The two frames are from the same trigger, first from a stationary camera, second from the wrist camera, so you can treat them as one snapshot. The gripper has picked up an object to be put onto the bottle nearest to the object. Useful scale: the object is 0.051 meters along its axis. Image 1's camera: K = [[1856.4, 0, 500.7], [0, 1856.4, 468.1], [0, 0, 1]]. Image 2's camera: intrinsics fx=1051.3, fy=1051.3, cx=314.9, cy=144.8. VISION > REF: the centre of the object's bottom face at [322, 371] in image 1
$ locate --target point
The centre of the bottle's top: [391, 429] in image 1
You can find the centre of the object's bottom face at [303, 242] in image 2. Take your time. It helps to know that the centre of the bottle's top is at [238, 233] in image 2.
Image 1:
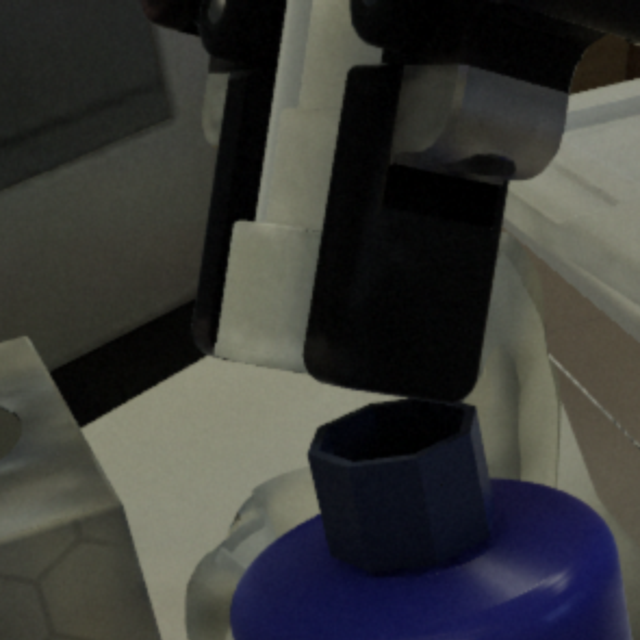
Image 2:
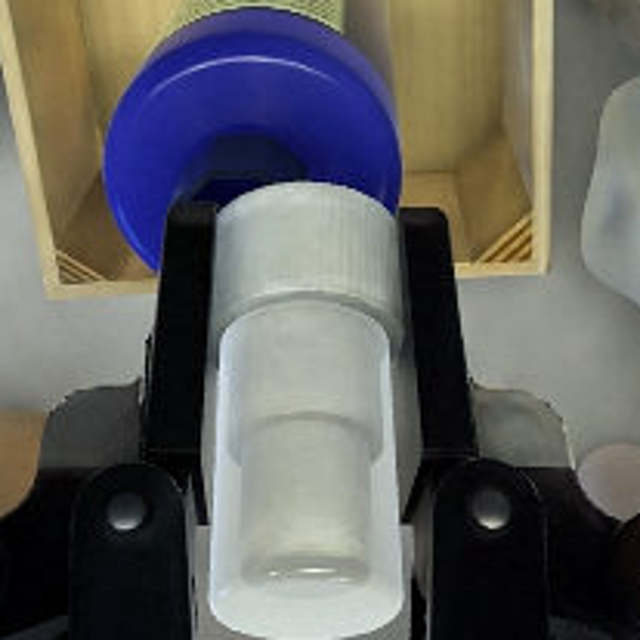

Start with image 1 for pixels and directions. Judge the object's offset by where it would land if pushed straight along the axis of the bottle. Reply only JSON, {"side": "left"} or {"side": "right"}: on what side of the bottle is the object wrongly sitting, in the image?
{"side": "left"}
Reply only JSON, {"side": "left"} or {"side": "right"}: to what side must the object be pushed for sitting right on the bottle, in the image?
{"side": "right"}
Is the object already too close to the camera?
No
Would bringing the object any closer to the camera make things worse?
No
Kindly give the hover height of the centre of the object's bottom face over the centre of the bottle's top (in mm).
6.8
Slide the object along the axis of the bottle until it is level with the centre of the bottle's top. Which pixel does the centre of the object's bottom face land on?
[333, 419]
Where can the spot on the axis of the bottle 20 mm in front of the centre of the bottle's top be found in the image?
[360, 278]
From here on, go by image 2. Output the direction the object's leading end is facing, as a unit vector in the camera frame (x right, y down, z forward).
[-0.01, -0.74, 0.67]
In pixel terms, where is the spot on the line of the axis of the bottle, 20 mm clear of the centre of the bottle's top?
[222, 301]
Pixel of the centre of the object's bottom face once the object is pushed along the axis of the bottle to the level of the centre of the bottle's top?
[306, 221]
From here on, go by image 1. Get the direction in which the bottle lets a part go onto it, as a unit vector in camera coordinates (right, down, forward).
[0.17, 0.91, 0.39]
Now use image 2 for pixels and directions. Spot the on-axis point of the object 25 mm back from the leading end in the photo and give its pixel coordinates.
[305, 400]
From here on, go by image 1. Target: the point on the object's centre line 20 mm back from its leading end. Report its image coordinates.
[345, 214]
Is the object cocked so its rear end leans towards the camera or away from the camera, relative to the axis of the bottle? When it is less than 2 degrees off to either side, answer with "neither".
Away
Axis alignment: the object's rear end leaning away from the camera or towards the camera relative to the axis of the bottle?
Away
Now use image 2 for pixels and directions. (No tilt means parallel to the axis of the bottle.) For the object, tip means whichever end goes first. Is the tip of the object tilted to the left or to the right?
The tip is tilted to the left.
